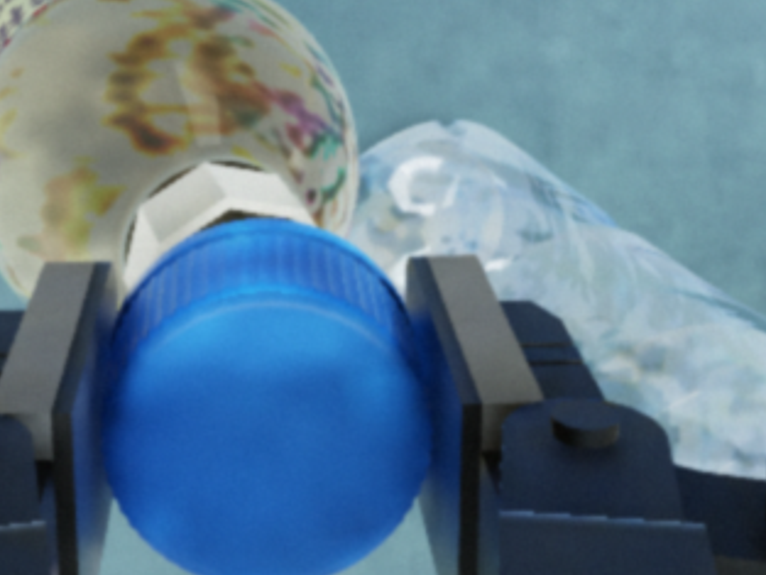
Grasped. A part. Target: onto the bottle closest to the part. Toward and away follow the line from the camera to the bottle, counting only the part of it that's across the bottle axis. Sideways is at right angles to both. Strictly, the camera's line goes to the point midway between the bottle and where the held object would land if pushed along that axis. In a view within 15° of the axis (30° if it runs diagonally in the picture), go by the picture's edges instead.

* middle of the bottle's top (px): (244, 295)
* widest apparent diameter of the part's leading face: 308 px
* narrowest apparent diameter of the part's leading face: 284 px
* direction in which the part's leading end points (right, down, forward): [-0.05, -0.23, 0.97]
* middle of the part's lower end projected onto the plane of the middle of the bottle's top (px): (204, 260)

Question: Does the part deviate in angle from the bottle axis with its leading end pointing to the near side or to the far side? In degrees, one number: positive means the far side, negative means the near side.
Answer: 6

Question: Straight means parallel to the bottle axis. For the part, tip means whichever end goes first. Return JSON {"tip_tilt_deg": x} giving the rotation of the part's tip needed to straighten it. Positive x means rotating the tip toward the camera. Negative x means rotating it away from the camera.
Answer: {"tip_tilt_deg": 6}

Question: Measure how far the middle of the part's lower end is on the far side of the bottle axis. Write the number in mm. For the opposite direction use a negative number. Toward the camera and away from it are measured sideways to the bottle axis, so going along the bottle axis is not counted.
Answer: -6.6

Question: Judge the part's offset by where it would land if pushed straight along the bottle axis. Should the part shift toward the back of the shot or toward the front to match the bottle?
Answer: Toward the back
